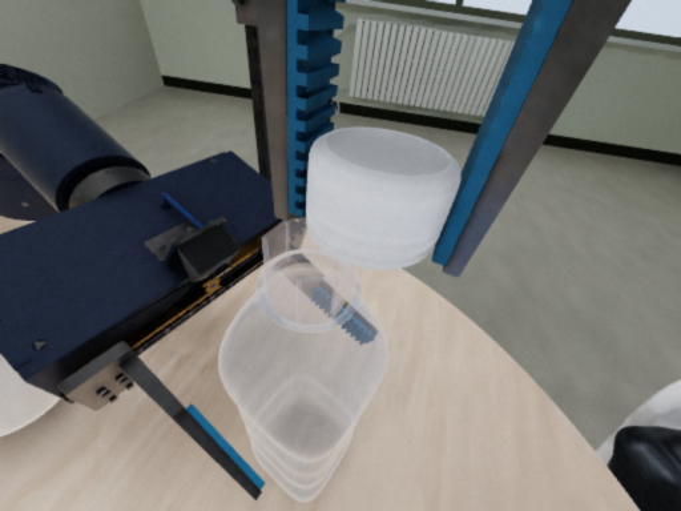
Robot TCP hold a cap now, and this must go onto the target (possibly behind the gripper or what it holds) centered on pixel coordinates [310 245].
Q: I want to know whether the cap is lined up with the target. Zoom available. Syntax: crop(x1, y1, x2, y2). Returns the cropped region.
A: crop(200, 100, 510, 410)
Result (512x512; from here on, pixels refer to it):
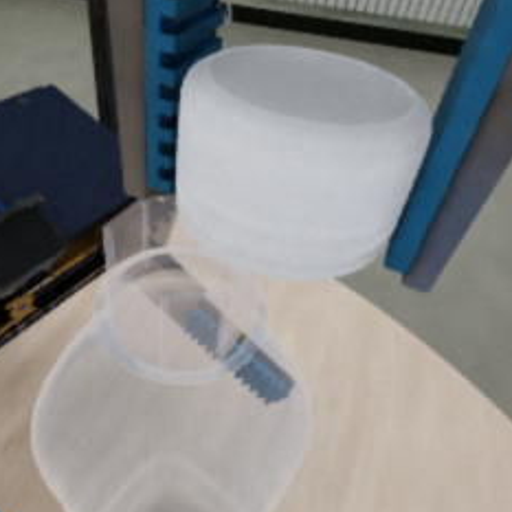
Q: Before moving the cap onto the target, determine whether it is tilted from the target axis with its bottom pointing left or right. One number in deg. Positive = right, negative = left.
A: 0
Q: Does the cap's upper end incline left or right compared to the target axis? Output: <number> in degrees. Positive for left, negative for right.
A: 0
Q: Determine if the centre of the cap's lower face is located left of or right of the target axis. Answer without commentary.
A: Right
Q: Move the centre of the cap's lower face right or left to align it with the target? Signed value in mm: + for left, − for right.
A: +15
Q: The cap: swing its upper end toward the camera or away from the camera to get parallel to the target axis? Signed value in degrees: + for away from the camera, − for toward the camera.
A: -5
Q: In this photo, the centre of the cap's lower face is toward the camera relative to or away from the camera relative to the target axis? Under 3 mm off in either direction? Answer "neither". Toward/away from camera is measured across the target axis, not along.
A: neither
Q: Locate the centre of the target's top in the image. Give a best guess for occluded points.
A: x=183, y=241
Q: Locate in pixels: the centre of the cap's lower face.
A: x=280, y=218
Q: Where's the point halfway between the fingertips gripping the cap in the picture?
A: x=283, y=205
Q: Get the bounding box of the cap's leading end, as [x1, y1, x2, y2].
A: [178, 167, 380, 288]
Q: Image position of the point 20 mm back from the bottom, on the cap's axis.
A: x=307, y=93
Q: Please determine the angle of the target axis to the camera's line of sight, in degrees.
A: 47°
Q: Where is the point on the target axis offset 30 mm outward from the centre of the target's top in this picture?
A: x=191, y=64
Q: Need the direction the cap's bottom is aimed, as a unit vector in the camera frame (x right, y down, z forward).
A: [-0.12, 0.77, 0.63]
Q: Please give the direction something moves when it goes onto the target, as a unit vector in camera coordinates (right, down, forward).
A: [-0.10, 0.71, 0.70]
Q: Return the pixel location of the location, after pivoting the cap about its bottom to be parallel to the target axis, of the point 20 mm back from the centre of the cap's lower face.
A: x=306, y=98
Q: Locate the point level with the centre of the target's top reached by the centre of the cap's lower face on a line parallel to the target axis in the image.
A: x=272, y=253
